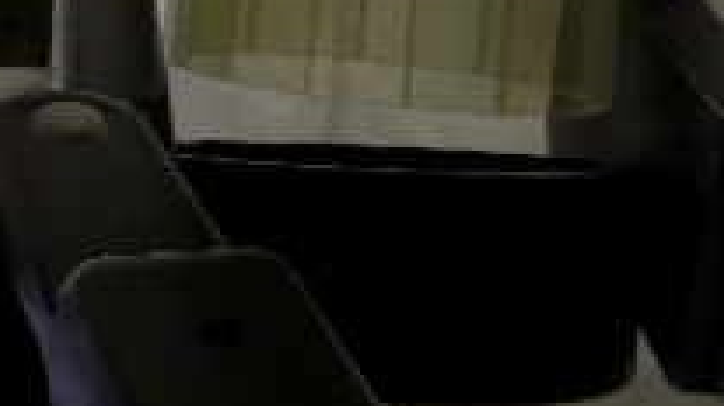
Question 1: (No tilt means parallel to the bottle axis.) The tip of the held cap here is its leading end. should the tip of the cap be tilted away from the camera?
yes
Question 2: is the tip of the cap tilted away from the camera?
no
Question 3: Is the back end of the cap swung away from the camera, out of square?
Yes
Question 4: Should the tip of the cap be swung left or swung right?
It should be swung right.
